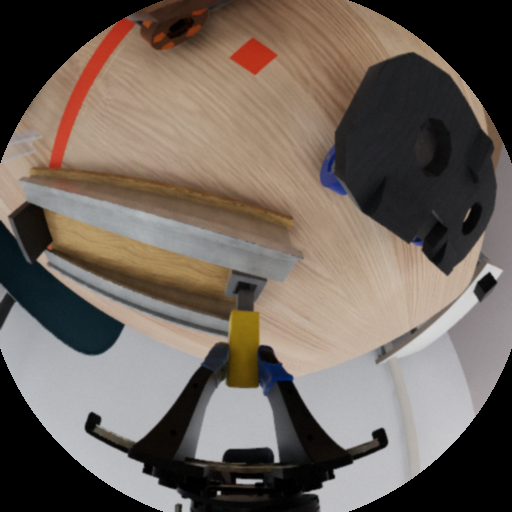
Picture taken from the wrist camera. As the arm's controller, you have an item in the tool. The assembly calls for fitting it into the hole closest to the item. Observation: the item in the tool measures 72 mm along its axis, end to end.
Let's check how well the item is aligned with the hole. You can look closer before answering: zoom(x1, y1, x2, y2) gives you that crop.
zoom(200, 250, 300, 350)
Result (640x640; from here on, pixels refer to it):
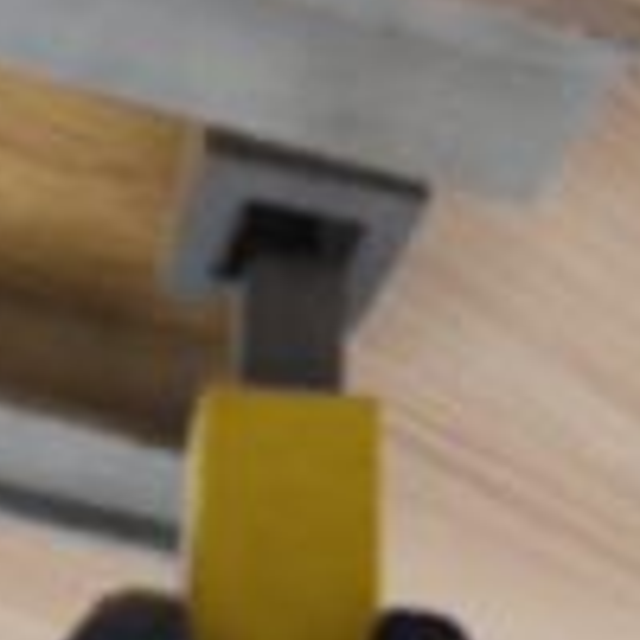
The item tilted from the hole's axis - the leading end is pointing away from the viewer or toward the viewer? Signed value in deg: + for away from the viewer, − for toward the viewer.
-12
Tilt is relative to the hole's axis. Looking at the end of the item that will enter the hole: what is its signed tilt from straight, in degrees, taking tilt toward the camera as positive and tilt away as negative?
12°
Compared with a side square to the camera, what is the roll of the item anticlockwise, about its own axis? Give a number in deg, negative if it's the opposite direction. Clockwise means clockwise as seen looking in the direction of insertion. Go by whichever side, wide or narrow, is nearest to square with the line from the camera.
-8
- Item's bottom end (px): (289, 272)
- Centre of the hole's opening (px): (286, 251)
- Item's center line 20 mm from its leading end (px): (281, 425)
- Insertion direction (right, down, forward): [-0.02, -0.65, 0.76]
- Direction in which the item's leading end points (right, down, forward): [0.02, -0.79, 0.61]
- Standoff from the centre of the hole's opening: 3.1 mm
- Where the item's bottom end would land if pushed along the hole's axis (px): (289, 253)
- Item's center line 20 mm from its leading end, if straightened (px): (286, 410)
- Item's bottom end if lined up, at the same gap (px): (286, 270)
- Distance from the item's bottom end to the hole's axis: 0.6 mm
